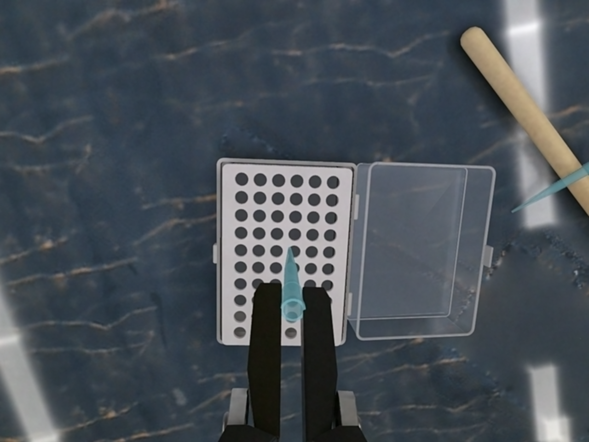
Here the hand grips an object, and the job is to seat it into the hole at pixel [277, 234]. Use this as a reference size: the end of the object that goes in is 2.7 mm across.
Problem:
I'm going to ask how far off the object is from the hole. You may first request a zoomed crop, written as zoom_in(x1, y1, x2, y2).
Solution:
zoom_in(230, 200, 330, 300)
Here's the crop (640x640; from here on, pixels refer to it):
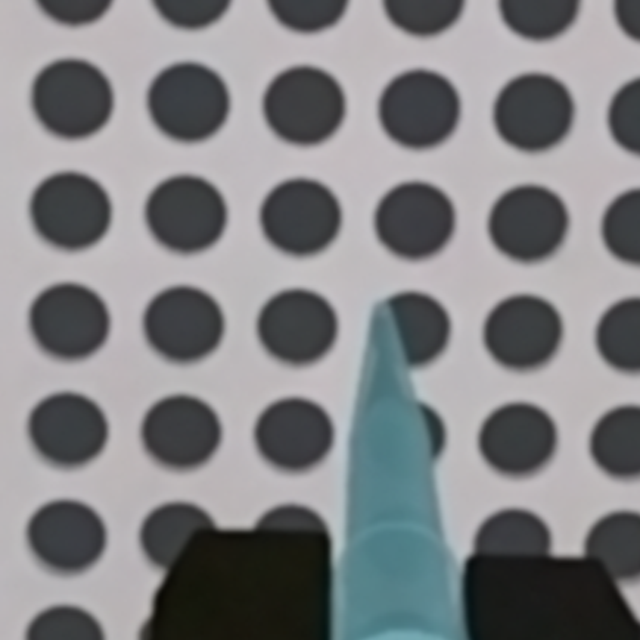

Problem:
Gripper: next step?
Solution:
Tilt the object's rear end 5 degrees toward the top of the picture, pivoting on its leading end. Move the object 6.9 mm left and 5.6 mm toward the top of the picture. Then push it straight in.
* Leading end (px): (380, 308)
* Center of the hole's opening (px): (300, 219)
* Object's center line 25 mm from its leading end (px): (387, 414)
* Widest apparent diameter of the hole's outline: 84 px
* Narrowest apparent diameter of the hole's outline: 81 px
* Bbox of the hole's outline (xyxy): [258, 177, 342, 259]
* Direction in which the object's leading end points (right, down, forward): [-0.03, -0.25, 0.97]
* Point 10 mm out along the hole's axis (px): (301, 243)
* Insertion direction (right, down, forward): [-0.05, -0.18, 0.98]
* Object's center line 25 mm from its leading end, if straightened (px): (392, 390)
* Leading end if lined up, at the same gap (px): (301, 247)
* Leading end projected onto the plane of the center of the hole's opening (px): (376, 276)
